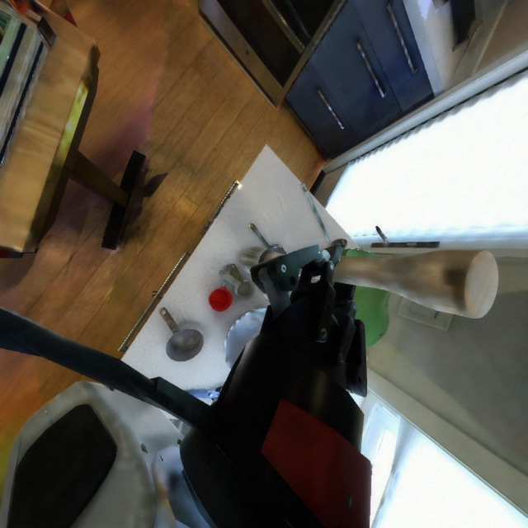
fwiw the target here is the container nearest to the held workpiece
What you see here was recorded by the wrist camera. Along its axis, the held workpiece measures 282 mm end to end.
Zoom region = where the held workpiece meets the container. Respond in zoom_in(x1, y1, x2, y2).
zoom_in(220, 220, 320, 320)
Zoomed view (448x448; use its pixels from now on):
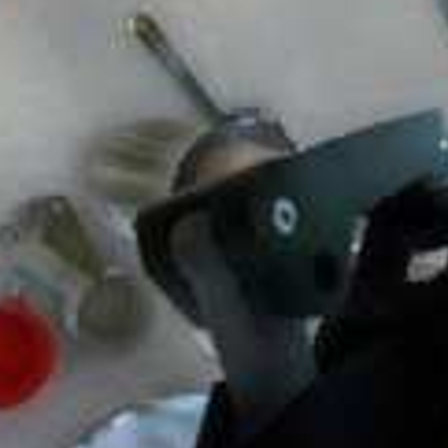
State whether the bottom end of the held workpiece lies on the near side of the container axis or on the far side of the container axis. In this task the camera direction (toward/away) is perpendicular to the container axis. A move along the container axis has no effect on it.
Near side
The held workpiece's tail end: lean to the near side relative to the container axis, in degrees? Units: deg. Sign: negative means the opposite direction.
6
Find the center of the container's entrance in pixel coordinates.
(244, 199)
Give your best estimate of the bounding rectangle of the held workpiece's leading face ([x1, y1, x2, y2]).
[196, 142, 274, 226]
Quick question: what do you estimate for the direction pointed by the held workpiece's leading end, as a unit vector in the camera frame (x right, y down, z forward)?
[-0.34, -0.06, 0.94]
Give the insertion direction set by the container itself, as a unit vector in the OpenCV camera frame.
[-0.42, -0.10, 0.90]
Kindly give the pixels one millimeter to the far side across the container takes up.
1.7
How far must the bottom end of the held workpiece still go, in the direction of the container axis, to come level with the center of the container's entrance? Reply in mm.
Hard to tell at this size: roughly 0 to 26 mm. A closer look would settle it.
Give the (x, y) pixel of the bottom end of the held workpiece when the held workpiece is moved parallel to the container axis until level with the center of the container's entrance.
(231, 183)
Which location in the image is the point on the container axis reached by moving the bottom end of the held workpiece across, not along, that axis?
(248, 200)
